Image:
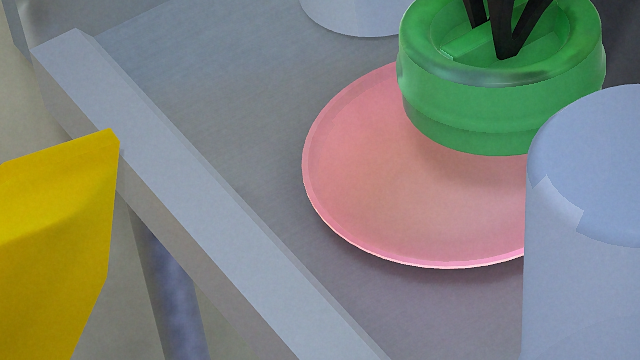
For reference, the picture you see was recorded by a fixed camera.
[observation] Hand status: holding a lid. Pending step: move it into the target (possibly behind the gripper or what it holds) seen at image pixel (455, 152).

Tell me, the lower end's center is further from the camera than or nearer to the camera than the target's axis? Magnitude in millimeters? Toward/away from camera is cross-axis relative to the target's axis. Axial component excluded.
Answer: 18.2 mm further
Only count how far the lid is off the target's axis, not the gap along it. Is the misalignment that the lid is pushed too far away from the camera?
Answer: Yes
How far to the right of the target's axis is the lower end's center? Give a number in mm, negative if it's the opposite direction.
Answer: +31.2
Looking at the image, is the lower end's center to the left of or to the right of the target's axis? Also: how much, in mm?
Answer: 31.2 mm right
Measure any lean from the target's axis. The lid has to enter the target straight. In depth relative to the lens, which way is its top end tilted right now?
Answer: Away from the lens
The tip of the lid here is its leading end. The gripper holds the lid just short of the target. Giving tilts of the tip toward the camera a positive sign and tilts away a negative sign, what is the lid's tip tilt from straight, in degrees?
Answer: +5°
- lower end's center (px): (501, 94)
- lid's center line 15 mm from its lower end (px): (500, 75)
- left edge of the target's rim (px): (308, 161)
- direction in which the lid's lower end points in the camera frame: [0.08, 0.77, 0.63]
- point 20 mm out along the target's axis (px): (453, 129)
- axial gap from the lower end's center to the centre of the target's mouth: 30.1 mm
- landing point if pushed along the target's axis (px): (502, 129)
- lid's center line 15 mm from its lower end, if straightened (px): (500, 77)
